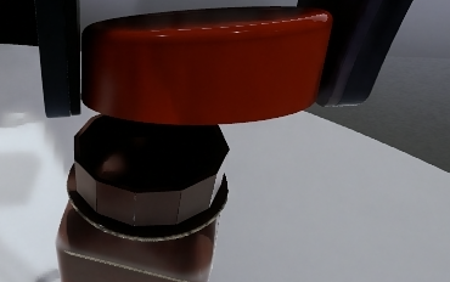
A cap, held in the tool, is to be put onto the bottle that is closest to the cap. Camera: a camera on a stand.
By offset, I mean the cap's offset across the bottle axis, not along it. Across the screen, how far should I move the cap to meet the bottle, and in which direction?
7.8 mm to the left

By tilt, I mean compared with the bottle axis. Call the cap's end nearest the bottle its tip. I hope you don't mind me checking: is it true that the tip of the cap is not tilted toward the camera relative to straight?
No

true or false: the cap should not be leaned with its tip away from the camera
false

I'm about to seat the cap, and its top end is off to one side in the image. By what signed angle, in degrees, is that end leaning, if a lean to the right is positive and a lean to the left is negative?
-3°

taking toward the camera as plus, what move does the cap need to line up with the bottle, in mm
-6.9 mm

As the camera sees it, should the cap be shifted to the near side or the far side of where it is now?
the far side
